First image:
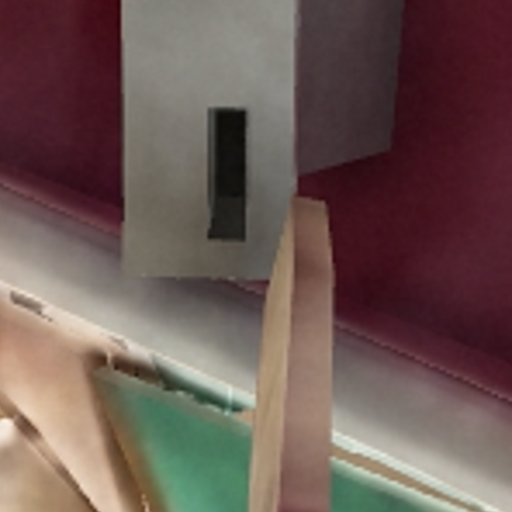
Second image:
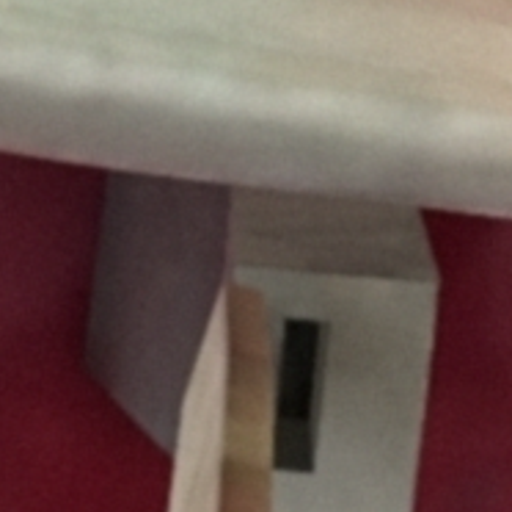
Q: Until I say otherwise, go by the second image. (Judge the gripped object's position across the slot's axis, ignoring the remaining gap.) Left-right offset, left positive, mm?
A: 7.0 mm

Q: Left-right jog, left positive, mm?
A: -7.0 mm

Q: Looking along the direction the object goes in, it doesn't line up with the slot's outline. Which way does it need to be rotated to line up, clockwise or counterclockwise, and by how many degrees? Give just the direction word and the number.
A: counterclockwise 13

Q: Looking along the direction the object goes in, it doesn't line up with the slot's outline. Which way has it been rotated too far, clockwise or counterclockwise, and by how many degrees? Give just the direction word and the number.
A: clockwise 13

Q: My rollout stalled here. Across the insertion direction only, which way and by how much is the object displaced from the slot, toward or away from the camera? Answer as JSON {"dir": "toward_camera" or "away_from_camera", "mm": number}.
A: {"dir": "toward_camera", "mm": 7.1}

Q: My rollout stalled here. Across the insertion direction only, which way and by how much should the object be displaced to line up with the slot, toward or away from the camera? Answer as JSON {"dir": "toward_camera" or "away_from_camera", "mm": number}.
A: {"dir": "away_from_camera", "mm": 7.1}
